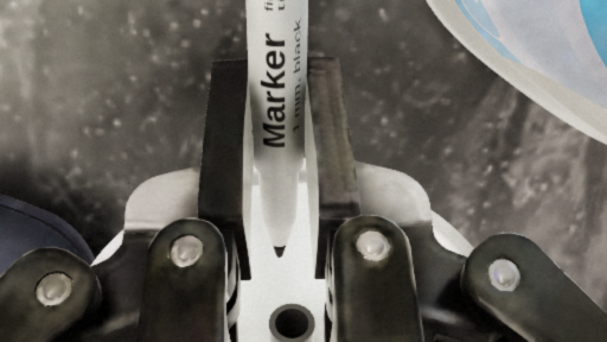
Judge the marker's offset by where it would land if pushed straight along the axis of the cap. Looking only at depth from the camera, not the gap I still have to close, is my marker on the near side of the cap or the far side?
It's on the far side.

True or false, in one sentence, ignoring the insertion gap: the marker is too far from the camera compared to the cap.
True, it is too far from the camera.

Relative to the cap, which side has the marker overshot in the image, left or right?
Left
